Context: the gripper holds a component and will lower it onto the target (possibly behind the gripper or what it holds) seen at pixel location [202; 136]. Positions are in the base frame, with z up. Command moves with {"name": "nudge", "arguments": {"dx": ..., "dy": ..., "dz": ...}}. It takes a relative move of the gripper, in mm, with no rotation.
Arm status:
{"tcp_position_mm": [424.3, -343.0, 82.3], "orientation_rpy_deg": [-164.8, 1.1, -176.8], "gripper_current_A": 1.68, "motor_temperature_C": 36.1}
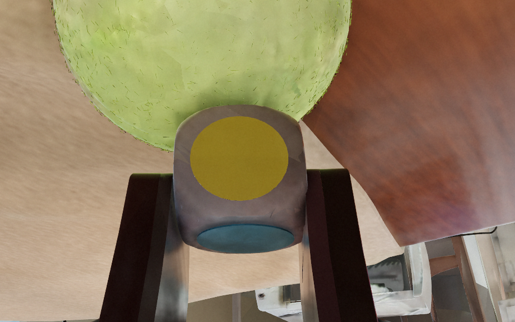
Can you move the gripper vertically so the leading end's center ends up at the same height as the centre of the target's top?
{"name": "nudge", "arguments": {"dx": 0.0, "dy": 0.0, "dz": -5.9}}
